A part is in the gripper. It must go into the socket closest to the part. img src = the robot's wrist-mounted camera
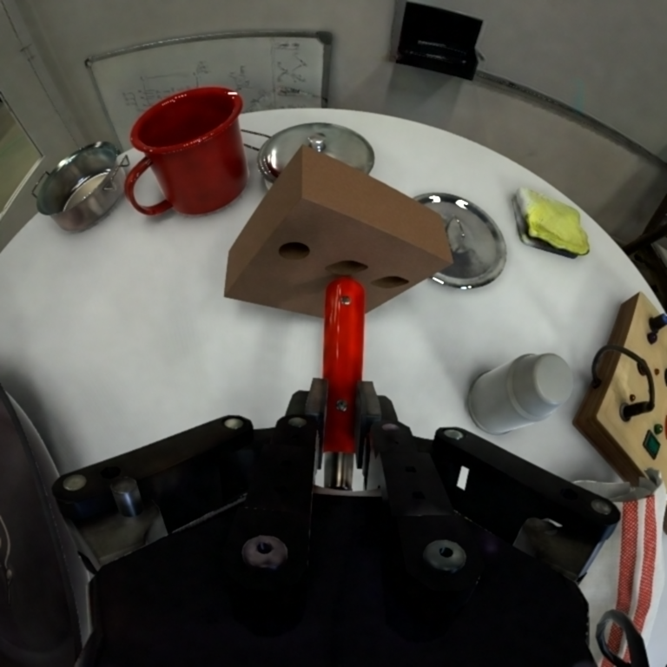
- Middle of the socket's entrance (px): (346, 267)
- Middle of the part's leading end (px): (345, 279)
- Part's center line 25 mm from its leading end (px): (344, 322)
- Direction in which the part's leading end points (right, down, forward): [0.05, -0.89, 0.45]
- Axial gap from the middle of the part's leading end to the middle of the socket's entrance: 1 mm
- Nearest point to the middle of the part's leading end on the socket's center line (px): (346, 270)
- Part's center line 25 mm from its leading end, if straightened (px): (349, 324)
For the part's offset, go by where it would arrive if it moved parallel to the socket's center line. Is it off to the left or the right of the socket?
left
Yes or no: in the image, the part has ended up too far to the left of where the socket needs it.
Yes
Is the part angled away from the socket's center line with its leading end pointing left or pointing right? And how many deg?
5° right
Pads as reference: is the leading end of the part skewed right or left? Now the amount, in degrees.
1° left
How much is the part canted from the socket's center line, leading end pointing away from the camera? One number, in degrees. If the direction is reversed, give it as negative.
6
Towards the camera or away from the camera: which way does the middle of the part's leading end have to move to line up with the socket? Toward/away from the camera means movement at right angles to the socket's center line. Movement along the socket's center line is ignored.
Towards
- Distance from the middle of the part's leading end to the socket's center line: 9 mm
